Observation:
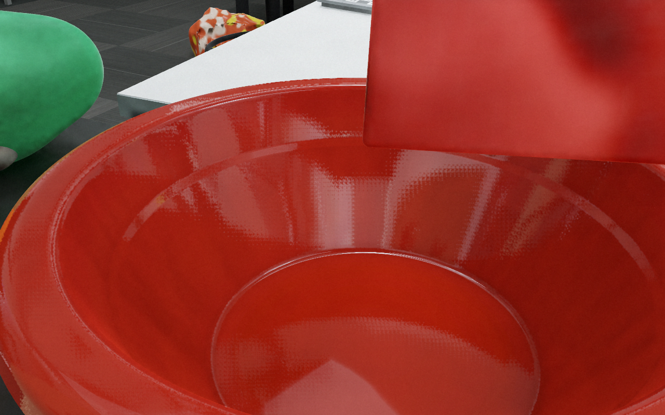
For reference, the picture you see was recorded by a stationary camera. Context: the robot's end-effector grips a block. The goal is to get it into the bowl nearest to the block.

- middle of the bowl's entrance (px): [383, 186]
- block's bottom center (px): [498, 100]
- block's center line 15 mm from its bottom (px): [511, 13]
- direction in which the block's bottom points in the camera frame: [0.00, 0.86, 0.51]
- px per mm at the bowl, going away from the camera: 2.0
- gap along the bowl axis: 32.6 mm
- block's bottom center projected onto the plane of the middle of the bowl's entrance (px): [472, 251]

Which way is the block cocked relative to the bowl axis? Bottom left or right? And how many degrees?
right, 0.7°

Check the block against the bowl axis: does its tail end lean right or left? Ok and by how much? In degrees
left, 0.7°

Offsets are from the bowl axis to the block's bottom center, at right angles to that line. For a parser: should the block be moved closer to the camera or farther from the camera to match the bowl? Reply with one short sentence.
It should be moved farther from the camera.

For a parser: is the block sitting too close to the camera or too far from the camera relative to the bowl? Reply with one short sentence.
It is too close to the camera.

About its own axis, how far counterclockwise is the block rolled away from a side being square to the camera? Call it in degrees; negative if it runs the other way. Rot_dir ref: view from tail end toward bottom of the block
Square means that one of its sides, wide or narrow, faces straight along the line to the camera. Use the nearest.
9.9

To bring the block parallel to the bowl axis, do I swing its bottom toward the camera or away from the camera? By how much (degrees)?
toward, 0.4°
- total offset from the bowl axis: 31.9 mm
